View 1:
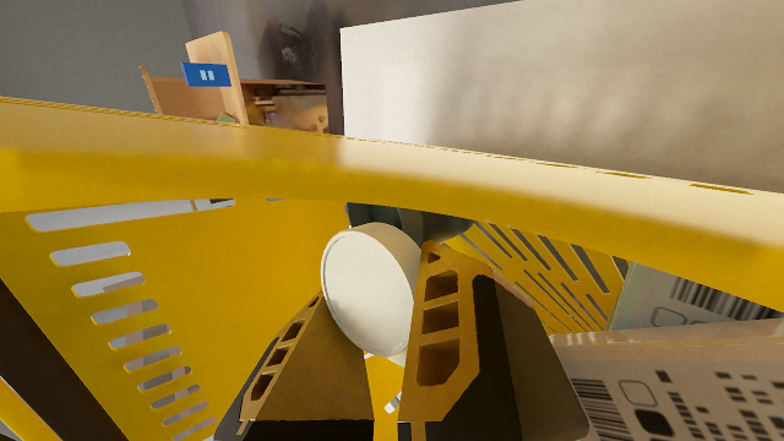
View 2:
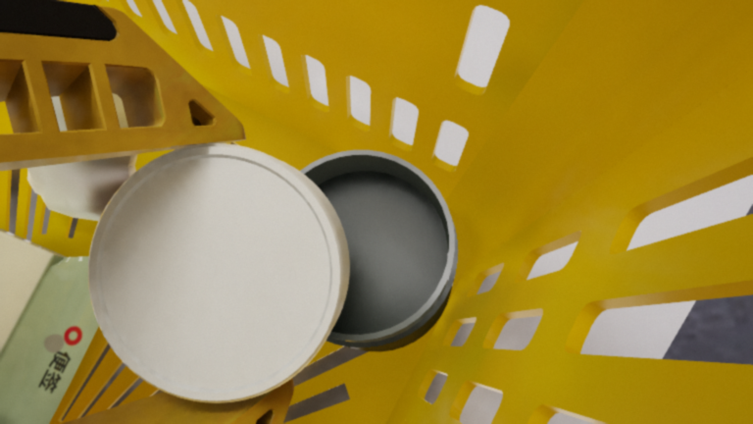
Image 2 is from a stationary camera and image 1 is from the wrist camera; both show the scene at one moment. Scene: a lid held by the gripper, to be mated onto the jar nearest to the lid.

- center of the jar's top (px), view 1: [371, 220]
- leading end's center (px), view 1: [384, 281]
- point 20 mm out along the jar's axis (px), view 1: [335, 233]
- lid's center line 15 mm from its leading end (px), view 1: [360, 294]
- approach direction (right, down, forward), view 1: [0.77, -0.29, 0.57]
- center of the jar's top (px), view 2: [356, 240]
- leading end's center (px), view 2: [234, 266]
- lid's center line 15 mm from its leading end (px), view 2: [213, 273]
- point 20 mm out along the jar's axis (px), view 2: [345, 221]
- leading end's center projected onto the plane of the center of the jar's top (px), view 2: [246, 273]
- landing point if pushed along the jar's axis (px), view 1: [399, 273]
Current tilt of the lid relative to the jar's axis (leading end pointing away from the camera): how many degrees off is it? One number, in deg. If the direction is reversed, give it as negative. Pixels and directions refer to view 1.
15
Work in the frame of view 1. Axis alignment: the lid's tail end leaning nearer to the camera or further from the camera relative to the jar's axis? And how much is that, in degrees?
nearer, 15 deg
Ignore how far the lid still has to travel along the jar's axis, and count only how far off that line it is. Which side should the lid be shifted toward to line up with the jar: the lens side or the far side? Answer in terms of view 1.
the far side
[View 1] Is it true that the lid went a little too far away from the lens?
No
